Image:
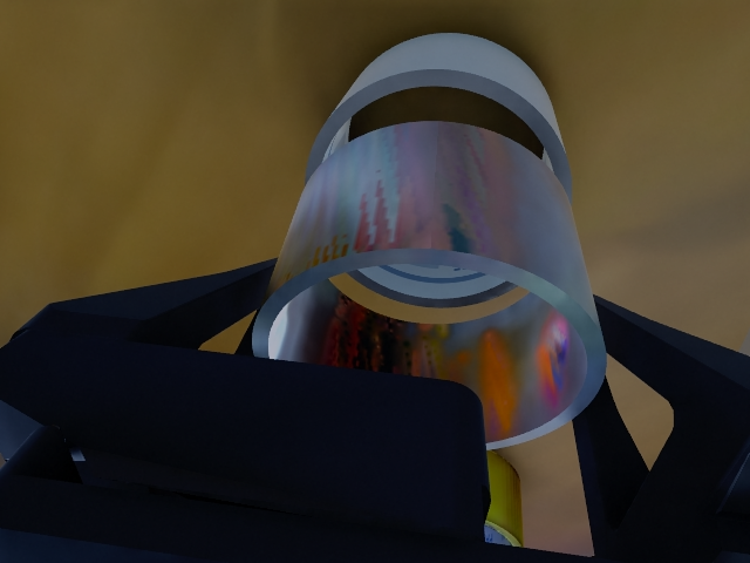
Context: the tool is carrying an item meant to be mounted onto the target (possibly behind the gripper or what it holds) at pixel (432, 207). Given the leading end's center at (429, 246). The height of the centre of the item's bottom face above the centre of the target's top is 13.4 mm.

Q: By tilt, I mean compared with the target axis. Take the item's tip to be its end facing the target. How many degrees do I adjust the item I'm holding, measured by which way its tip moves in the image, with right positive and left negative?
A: 4°
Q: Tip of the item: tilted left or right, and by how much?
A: Left by 4°
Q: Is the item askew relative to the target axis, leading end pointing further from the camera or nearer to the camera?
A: Nearer
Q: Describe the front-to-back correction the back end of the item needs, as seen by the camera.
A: Leaning toward the camera
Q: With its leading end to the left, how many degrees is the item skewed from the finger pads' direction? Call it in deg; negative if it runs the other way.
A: 0
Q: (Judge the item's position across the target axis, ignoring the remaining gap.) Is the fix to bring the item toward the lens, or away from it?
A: Toward the lens, 6.1 mm.
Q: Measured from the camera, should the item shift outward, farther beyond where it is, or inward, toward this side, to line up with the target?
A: Inward
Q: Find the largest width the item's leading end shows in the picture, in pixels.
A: 278 px
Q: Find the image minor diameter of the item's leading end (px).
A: 209 px
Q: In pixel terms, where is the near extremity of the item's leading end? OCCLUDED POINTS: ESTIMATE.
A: (454, 122)
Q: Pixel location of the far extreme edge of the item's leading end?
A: (412, 329)
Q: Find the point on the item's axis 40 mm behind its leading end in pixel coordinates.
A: (422, 351)
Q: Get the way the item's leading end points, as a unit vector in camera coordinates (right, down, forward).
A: [0.12, -0.72, 0.68]
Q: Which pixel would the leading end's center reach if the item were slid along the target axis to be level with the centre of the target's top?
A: (433, 224)
